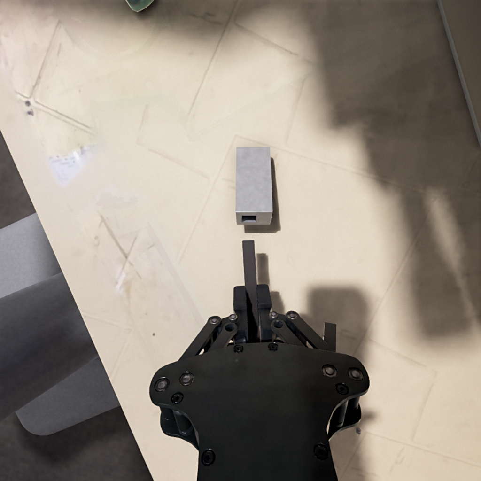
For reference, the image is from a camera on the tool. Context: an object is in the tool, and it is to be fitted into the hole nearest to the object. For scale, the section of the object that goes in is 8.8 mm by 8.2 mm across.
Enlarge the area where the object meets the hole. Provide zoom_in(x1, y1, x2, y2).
zoom_in(180, 180, 300, 300)
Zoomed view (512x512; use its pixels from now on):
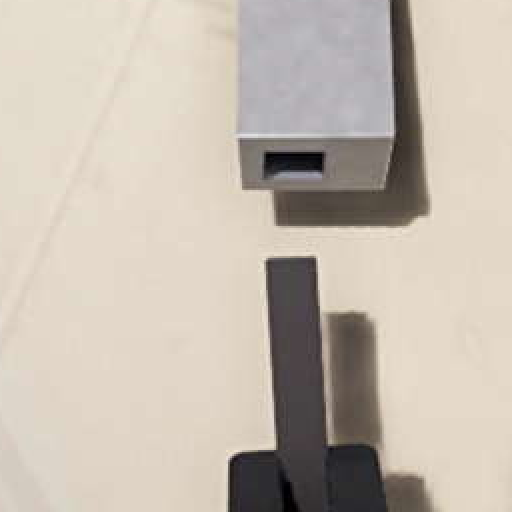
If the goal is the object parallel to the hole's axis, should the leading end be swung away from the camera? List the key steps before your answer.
If it were straight, the object would be seen about 69° from end-on
It's seen about 92° from end-on
Its rear end leans 92 - 69 = 23° away from the camera, so its leading end points toward the camera
=> yes
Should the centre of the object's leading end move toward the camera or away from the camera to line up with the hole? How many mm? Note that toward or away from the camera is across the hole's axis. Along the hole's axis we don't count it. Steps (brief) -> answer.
Leading end at (291, 257), hole at (293, 165)
Gap along the axis ≈ 17.8 mm
Pushed straight in, it lands at (290, 150)
Its miss has a component of 15.6 px toward the camera
Scale that way ≈ 2.74 px/mm
Offset = 15.6 / 2.74 = 5.7 mm
=> away, 5.7 mm
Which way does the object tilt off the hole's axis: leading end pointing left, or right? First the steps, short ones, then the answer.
Leading end at (291, 257)
30 mm back along its center line: (299, 454)
If it were straight, that would be at (292, 455)
The difference has a component of 7.8 px right
At about 6.83 px/mm, that's 7.8 / 6.83 = 1.1 mm
Its rear end leans asin(1.1 / 30) = 2° that way, so its leading end points left
=> left
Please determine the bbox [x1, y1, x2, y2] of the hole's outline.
[262, 151, 325, 179]
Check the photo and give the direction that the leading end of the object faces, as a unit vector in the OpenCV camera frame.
[-0.04, -1.00, -0.04]
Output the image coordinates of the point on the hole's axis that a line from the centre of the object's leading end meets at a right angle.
(294, 269)
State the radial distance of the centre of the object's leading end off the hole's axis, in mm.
5.7 mm
